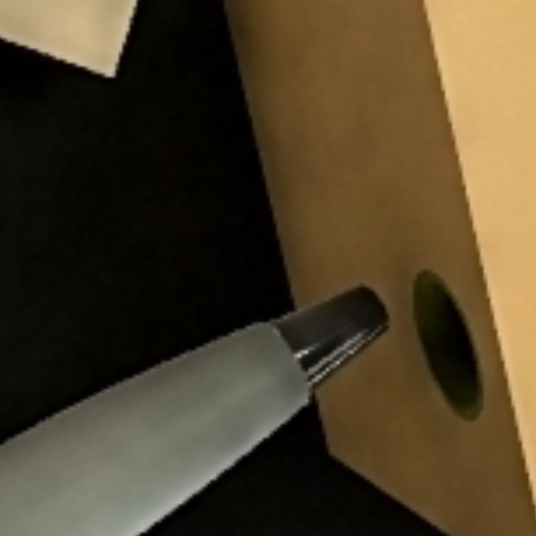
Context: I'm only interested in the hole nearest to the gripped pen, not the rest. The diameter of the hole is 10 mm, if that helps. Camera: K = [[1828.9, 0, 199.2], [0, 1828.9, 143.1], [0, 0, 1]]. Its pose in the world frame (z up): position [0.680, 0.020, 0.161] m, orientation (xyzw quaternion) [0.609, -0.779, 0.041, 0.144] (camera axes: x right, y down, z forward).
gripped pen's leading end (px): [376, 305]
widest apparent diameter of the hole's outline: 138 px
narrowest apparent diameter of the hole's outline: 46 px
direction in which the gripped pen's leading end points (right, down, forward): [0.84, -0.47, 0.27]
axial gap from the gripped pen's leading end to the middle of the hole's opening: 2.8 mm
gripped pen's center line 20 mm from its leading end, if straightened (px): [125, 381]
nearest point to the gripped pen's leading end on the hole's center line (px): [412, 356]
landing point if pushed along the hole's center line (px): [409, 295]
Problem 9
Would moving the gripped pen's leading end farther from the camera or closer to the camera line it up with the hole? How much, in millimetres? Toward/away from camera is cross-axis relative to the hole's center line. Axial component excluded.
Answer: 4.6 mm closer
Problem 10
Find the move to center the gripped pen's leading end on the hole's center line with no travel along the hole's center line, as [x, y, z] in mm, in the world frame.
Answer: [-2.7, 0.0, 5.7]
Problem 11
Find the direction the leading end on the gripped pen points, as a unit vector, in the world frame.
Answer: [0.22, -0.97, -0.08]
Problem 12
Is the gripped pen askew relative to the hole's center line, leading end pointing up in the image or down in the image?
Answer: up
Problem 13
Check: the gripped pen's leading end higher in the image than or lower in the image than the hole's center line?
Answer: higher
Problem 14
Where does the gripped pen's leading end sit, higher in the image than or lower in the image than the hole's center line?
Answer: higher
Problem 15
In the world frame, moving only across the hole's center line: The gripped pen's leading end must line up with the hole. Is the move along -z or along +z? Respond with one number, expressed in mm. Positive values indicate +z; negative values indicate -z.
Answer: 5.7
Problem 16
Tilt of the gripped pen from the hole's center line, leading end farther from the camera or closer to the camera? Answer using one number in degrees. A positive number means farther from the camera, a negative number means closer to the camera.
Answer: 0.7
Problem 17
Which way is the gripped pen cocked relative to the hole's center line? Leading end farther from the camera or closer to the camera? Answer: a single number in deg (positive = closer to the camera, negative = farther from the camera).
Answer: -0.7
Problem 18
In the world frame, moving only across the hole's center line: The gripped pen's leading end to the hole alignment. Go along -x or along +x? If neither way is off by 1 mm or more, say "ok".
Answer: -x
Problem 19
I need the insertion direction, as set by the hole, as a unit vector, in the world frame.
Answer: [0.00, -1.00, 0.00]
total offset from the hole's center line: 6.3 mm
